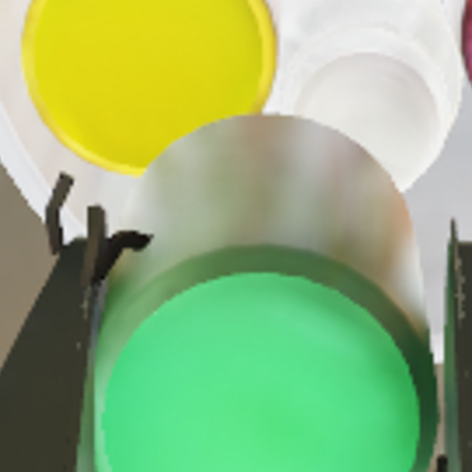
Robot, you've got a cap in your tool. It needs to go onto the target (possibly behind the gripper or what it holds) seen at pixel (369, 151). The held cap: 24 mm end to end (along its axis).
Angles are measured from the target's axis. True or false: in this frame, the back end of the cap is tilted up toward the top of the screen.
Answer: False

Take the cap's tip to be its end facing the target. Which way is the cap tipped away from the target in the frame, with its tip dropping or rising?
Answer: rising

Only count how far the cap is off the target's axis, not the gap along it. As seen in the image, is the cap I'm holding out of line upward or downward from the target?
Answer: upward

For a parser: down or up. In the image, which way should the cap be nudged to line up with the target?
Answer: down

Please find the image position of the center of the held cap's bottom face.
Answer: (265, 258)

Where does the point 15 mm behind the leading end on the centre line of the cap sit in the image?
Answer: (262, 357)

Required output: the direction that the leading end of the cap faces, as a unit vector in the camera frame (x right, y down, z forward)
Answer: [-0.01, -0.20, 0.98]

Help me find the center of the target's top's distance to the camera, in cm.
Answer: 17.7 cm

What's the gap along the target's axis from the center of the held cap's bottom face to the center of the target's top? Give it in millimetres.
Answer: Can't tell exactly from nearly end-on: roughly 21 to 40 mm. A side view would settle it.

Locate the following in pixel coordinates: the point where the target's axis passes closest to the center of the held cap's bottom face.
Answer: (390, 295)

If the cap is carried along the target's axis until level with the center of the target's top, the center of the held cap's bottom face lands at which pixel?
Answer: (269, 122)

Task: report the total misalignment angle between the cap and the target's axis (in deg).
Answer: 3.2 deg
